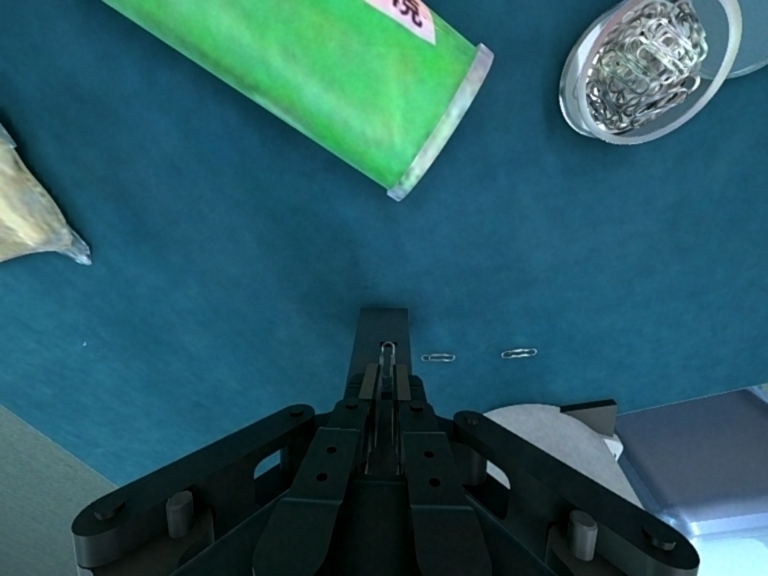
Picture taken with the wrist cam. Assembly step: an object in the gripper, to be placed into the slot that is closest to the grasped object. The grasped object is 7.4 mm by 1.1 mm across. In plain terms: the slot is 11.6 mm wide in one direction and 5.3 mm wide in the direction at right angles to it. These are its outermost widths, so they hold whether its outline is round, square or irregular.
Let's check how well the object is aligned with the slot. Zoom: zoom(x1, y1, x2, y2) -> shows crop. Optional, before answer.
zoom(330, 320, 430, 420)
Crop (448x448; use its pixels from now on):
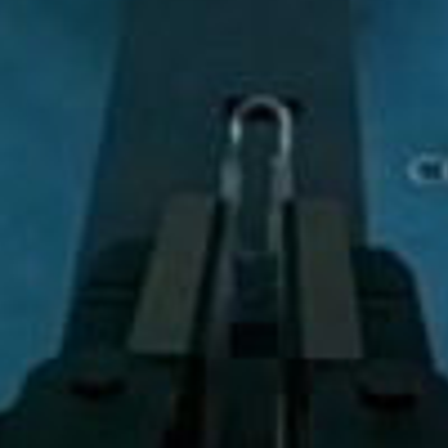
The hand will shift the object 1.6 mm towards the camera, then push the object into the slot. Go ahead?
Not yet. Tilt the object's tail end 5.5 degrees towards the camera, pivoting on its leading end. Roll it 5.1 degrees clockwise, as seen from its tail end. Then make that move, and push it straight in.
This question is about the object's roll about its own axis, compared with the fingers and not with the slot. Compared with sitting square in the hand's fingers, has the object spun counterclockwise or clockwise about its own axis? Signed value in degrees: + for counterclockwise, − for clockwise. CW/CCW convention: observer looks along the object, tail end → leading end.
5.5
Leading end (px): (254, 303)
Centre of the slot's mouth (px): (253, 339)
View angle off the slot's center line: 41.7 degrees
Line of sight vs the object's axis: 48.6 degrees
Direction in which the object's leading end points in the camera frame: [-0.01, 0.92, 0.39]
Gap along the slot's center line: 4.1 mm
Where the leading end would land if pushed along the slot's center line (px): (254, 328)
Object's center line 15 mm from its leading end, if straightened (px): (254, 206)
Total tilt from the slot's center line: 5.6 degrees
